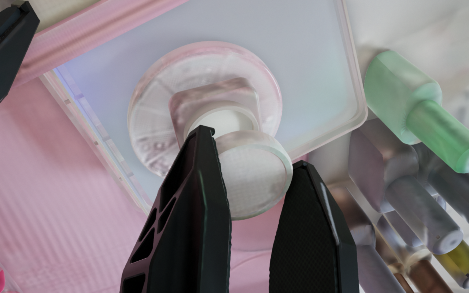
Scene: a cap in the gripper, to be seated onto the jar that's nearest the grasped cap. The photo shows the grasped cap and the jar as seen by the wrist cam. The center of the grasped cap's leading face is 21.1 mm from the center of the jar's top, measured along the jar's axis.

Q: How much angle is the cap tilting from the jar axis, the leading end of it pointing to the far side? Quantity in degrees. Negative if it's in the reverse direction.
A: +1
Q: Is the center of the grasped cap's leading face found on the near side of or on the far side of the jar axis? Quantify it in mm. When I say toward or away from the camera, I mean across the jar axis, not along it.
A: 2 mm to the near side
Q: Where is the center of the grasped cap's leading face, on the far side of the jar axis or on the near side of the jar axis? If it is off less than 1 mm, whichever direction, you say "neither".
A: Near side
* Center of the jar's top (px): (223, 137)
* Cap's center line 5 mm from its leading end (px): (243, 181)
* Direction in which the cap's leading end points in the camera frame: [-0.28, -0.55, 0.79]
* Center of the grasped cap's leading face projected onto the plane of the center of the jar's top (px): (220, 133)
